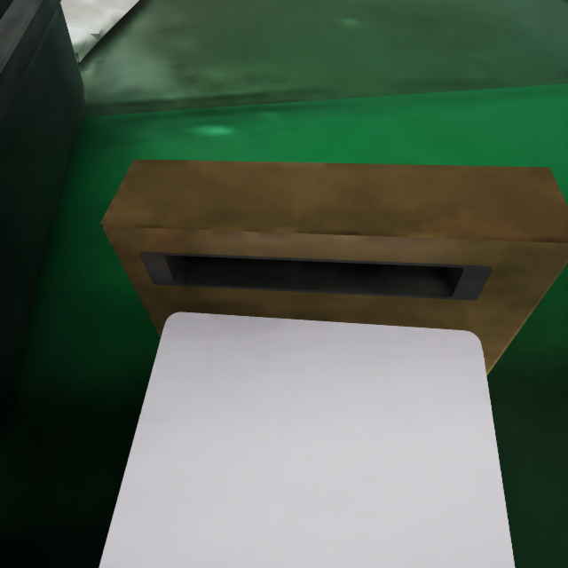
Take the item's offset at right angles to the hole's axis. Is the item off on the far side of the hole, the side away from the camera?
Yes
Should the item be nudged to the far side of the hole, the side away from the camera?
No
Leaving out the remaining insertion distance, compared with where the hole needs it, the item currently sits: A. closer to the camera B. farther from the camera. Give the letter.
B
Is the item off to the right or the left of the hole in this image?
The right
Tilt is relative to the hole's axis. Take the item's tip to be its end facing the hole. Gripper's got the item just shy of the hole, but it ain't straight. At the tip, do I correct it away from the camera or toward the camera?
Away
